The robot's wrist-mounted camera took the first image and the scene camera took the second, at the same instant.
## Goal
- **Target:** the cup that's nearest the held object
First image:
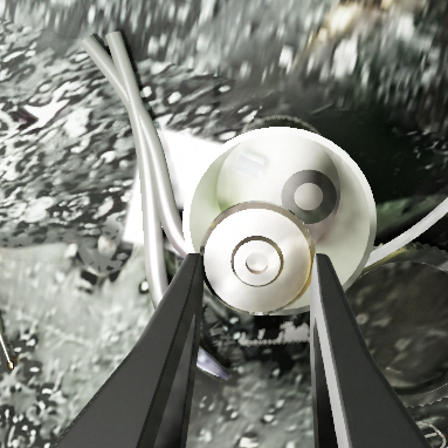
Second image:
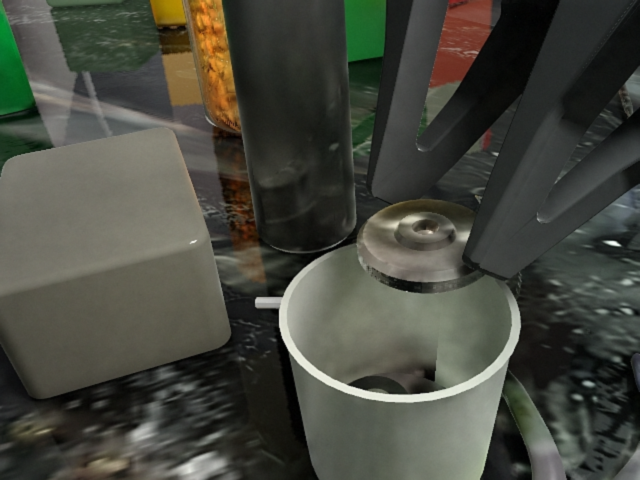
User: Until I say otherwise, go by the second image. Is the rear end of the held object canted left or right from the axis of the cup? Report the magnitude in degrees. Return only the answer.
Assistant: 2° left

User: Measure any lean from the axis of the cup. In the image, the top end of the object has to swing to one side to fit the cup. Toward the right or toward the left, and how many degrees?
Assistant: Toward the right, 2°

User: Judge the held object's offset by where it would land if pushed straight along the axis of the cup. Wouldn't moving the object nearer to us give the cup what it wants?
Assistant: No

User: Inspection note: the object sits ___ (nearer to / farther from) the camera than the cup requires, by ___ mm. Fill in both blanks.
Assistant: Nearer to, 2.0 mm

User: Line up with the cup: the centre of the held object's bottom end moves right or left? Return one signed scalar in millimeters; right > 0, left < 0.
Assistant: -6.5

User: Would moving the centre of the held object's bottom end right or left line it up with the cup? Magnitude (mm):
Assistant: 6.5 mm left
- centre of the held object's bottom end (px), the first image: [257, 255]
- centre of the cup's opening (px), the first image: [278, 224]
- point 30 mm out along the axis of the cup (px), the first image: [278, 255]
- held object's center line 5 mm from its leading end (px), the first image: [257, 260]
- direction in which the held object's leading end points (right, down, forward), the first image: [0.05, -0.16, 0.99]
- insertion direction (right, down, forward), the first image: [0.06, -0.19, 0.98]
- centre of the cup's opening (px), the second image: [396, 306]
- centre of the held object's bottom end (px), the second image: [425, 251]
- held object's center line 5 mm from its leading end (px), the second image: [425, 234]
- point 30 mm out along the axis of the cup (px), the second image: [397, 205]
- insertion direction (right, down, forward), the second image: [0.07, 0.82, 0.57]
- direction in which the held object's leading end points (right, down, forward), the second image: [0.10, 0.81, 0.58]
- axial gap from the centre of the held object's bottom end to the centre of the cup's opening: 18.9 mm
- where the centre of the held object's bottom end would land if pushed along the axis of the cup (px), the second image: [422, 312]
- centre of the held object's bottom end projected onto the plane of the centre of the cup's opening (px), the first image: [260, 236]

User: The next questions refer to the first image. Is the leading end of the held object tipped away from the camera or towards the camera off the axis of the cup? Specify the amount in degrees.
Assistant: 2° away

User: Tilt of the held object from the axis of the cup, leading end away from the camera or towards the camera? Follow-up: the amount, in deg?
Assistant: 2° away

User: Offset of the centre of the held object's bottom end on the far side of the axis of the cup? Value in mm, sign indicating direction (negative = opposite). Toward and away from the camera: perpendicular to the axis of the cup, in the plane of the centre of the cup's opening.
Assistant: +4.1

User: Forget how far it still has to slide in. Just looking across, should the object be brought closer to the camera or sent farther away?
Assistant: closer
